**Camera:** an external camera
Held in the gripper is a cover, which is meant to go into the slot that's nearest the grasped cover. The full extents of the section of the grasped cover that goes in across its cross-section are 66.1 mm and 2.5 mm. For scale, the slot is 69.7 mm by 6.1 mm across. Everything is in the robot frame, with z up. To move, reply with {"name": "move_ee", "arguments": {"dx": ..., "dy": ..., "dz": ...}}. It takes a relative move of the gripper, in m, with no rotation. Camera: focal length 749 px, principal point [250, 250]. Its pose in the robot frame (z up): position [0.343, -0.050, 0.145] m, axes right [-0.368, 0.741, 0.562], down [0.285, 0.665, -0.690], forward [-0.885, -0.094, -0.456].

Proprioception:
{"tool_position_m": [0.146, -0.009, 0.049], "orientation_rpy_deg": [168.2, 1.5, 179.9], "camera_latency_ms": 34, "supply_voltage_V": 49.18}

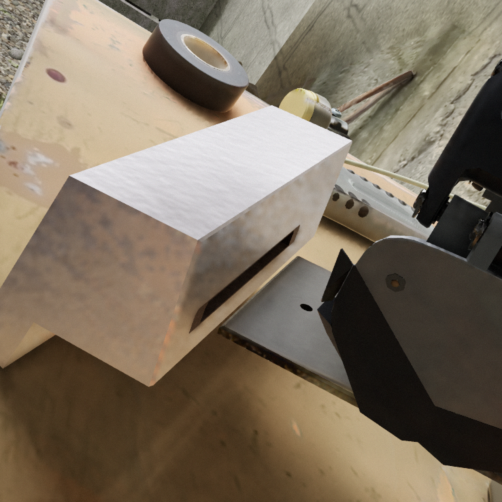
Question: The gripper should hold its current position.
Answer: {"name": "move_ee", "arguments": {"dx": 0.000, "dy": 0.000, "dz": 0.000}}
